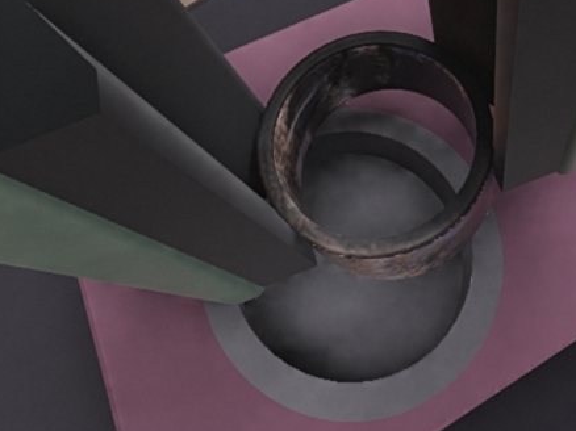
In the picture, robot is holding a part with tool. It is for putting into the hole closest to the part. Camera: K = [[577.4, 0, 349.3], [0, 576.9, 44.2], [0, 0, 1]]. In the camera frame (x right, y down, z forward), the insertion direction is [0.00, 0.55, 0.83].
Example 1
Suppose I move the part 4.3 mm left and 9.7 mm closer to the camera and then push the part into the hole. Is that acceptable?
No. Swing the part's upper end 11° right and 4° farther from the camera, pivoting on its lower end. Then make that move, and guide it straight in.
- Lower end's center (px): (387, 169)
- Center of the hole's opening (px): (350, 242)
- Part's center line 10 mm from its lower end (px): (376, 144)
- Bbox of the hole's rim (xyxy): [229, 131, 472, 382]
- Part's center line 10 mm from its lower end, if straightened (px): (391, 140)
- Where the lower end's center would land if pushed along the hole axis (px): (386, 178)
